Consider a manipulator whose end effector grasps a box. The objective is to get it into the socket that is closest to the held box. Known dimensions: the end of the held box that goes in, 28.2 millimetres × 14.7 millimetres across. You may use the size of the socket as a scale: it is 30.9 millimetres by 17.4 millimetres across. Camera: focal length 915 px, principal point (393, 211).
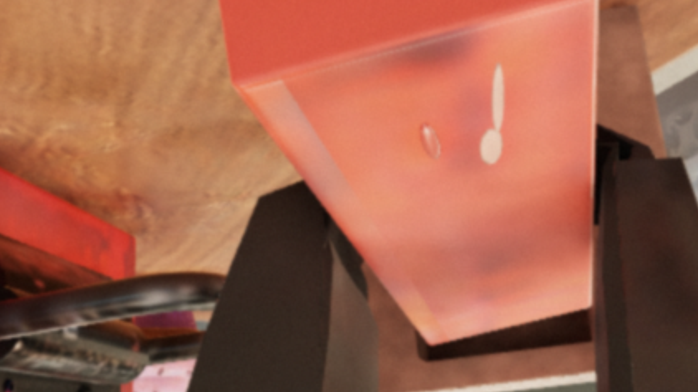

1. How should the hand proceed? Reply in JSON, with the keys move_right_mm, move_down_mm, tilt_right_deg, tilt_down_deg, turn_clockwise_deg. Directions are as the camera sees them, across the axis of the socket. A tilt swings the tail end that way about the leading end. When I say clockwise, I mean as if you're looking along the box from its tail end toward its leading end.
{"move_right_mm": 0.1, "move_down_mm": 1.7, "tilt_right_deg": 1, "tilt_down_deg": 5, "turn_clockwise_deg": 6}
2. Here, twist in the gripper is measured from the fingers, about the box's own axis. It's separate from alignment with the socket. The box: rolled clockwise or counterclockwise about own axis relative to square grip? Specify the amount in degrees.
8.7° counterclockwise
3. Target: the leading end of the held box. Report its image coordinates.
(499, 286)
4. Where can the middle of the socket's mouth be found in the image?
(501, 301)
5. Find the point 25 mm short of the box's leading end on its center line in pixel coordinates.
(489, 241)
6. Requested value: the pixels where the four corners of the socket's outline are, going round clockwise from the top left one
(407, 263), (583, 240), (600, 340), (418, 362)
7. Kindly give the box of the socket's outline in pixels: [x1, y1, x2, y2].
[407, 240, 600, 362]
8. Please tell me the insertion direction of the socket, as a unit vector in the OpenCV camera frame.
[0.15, 0.25, 0.96]
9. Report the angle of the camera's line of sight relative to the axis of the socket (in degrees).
8.9
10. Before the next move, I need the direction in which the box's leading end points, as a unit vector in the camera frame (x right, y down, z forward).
[0.16, 0.33, 0.93]
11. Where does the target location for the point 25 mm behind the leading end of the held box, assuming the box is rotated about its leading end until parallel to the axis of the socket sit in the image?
(492, 257)
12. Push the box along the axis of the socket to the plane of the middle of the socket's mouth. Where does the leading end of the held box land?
(500, 291)
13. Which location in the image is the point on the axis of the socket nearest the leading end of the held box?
(500, 297)
